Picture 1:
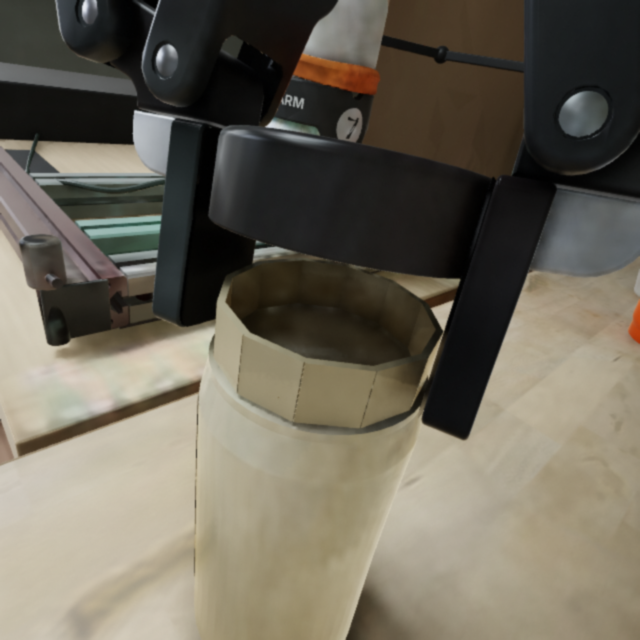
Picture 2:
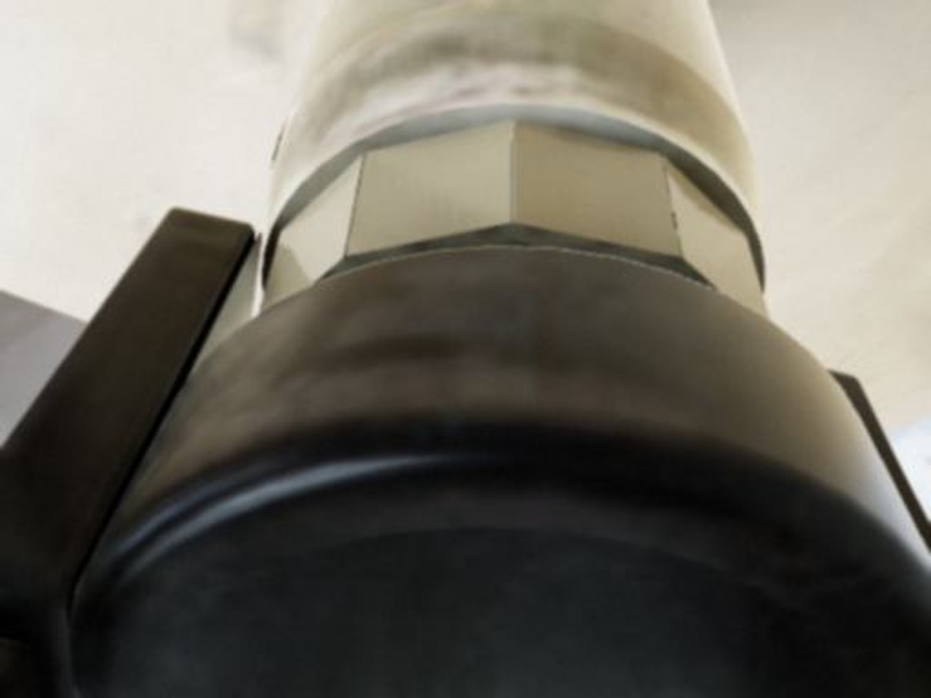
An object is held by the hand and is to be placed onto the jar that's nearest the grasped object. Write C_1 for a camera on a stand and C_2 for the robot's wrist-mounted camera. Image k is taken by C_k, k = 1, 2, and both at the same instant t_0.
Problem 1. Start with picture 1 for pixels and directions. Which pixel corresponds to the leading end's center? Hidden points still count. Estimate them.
x=343, y=244

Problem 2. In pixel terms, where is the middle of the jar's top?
x=331, y=302

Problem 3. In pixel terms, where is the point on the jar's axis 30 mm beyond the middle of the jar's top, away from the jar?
x=366, y=136

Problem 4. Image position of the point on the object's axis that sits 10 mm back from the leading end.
x=356, y=188

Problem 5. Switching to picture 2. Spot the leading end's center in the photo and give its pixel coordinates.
x=505, y=539

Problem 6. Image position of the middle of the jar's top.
x=506, y=426

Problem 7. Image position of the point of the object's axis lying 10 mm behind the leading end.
x=504, y=668

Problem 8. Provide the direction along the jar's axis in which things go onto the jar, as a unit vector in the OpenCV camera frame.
[0.03, -0.76, 0.65]

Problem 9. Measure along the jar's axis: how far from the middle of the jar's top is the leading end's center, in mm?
11.2 mm

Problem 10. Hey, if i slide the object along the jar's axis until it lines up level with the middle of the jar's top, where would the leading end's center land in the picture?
x=505, y=411

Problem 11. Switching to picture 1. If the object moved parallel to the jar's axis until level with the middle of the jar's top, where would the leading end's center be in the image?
x=332, y=298

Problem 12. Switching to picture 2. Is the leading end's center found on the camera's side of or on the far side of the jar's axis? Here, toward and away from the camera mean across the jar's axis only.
camera's side

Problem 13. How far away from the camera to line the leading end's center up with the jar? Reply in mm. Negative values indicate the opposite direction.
2.1

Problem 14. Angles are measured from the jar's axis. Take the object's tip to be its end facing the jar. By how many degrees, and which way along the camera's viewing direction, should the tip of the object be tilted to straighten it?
13° toward the camera

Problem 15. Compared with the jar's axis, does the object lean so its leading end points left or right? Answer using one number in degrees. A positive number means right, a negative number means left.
0

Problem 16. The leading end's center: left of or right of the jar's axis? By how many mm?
0.1 mm left

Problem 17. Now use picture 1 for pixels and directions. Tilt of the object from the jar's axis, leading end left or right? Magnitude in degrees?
1° left

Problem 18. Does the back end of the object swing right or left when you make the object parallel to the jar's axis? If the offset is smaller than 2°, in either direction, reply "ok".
ok
